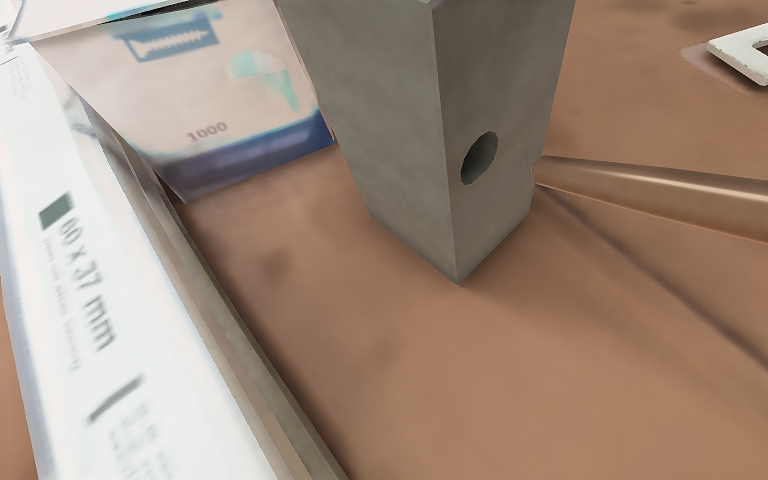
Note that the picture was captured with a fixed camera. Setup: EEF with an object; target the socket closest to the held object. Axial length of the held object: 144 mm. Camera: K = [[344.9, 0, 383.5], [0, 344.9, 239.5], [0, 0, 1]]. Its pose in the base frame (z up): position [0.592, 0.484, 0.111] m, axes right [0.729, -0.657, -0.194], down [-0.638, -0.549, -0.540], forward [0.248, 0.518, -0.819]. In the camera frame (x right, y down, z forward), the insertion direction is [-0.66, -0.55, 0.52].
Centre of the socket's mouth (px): (480, 158)
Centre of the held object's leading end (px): (535, 168)
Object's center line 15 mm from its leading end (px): (617, 184)
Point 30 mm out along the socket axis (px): (612, 229)
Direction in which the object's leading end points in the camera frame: [-0.60, -0.32, 0.73]
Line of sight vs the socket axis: 64 degrees
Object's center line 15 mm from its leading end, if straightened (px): (609, 205)
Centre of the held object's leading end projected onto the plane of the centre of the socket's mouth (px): (485, 143)

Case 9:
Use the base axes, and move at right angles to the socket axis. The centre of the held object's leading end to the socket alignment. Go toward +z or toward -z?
-z

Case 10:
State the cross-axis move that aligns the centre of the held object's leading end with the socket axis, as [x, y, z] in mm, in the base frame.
[-1.6, 0.0, -3.3]

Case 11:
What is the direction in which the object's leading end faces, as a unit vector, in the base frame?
[-0.05, 0.95, -0.31]

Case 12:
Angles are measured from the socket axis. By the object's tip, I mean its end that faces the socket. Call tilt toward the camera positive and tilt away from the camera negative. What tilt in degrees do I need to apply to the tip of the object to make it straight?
+12°

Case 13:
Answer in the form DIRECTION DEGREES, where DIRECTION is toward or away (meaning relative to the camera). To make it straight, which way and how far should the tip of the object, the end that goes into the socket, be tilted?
toward 12

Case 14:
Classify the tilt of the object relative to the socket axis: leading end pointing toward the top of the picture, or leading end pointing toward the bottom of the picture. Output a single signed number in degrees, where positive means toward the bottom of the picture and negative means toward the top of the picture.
14

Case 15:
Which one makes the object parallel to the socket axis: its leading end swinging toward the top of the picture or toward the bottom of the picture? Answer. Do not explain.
Up

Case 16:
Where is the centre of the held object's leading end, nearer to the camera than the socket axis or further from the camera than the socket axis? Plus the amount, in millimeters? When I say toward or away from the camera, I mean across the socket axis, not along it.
1.5 mm nearer

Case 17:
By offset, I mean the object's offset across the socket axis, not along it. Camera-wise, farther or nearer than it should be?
Nearer
